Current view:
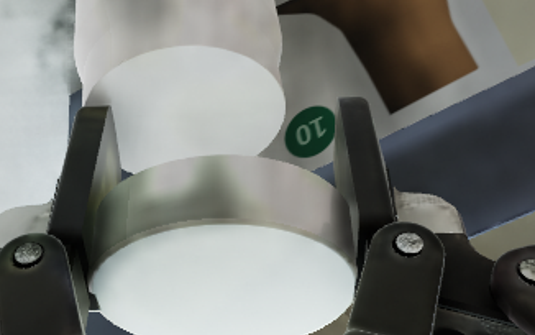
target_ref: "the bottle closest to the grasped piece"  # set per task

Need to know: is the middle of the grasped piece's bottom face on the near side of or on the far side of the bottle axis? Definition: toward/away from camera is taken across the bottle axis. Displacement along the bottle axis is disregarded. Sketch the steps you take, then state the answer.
Leading end at (223, 230), bottle at (185, 118)
Gap along the axis ≈ 27.7 mm
Pushed straight on, it lands at (211, 121)
Its miss has a component of 6.0 px to the far side
Scale that way ≈ 3.04 px/mm
Offset = 6.0 / 3.04 = 2.0 mm
Answer: far side
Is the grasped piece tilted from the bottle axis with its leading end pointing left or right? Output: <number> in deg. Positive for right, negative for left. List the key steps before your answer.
Leading end at (223, 230)
10 mm back along its center line: (224, 277)
If it were straight, that would be at (229, 276)
The difference has a component of 5.1 px left
At about 5.42 px/mm, that's 5.1 / 5.42 = 0.9 mm
Its tail end leans asin(0.9 / 10) = 5° that way, so its leading end points right
Answer: 5
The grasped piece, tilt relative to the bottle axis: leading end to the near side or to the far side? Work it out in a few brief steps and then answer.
If it were straight, the grasped piece would be seen about 57° from end-on
It's seen about 59° from end-on
Its tail end leans 59 - 57 = 2° to the far side, so its leading end points to the near side
Answer: near side
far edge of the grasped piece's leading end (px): (228, 291)
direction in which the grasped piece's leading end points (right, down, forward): [-0.02, -0.73, 0.68]
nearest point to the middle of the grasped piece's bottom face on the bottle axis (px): (194, 227)
